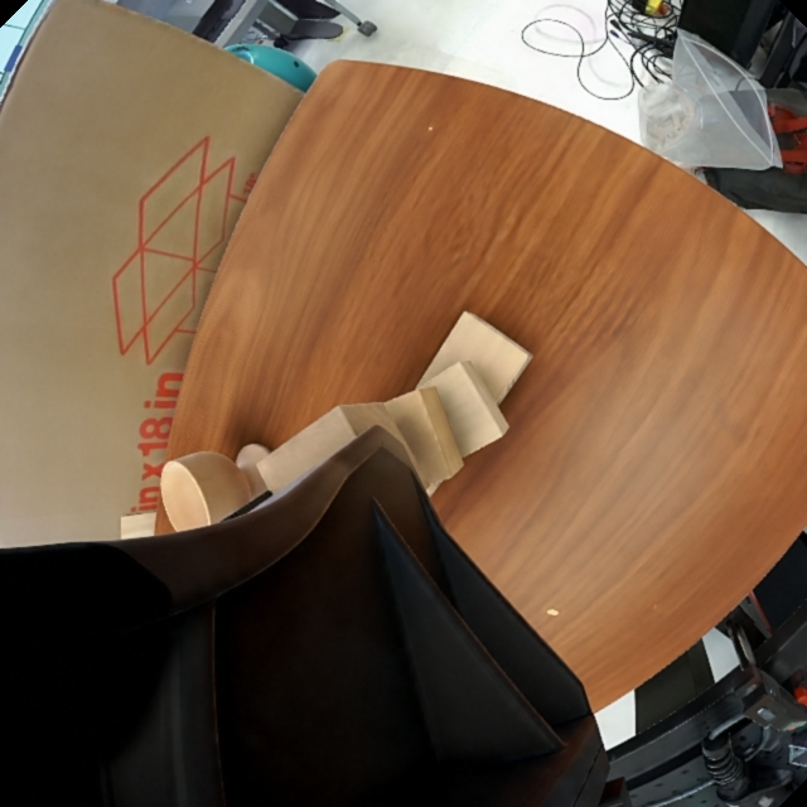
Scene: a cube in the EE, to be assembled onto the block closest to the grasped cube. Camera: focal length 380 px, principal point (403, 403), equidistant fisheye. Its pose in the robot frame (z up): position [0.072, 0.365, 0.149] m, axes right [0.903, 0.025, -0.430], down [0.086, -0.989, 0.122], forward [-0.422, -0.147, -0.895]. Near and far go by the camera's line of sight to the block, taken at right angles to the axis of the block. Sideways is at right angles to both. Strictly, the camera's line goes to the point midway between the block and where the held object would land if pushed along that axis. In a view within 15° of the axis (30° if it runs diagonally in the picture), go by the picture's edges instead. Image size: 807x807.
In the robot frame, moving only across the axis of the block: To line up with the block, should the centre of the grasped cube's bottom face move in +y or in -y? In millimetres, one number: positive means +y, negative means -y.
5.0

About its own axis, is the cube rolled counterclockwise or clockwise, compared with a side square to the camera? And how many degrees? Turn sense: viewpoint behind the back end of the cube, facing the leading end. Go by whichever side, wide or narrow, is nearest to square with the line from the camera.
Counterclockwise, 3°

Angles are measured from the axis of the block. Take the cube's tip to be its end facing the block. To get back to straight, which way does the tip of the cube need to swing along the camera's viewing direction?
Toward the camera

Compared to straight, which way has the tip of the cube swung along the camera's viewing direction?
Away from the camera

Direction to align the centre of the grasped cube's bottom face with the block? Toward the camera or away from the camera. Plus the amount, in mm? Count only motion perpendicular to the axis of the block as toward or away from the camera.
Toward, 6.9 mm

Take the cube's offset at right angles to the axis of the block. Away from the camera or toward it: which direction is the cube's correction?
Toward the camera.

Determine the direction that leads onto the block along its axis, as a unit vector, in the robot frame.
[0.00, 0.00, -1.00]

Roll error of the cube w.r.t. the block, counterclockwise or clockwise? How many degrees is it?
Counterclockwise, 11°

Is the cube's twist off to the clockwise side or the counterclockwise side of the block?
counterclockwise

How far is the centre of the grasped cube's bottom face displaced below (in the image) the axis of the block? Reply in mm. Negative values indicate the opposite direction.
1.5

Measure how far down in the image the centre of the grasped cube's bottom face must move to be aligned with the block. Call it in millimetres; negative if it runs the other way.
-1.5

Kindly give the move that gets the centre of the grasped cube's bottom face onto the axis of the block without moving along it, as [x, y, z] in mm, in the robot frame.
[5.1, 5.0, 0.0]
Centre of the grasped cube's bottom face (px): (367, 466)
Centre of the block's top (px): (395, 447)
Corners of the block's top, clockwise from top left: (345, 417), (418, 388), (451, 479), (375, 498)
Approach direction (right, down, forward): [0.43, -0.12, 0.89]
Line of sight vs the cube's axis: 26°
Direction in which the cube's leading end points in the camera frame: [0.30, -0.04, 0.95]
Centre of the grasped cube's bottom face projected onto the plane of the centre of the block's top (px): (381, 459)
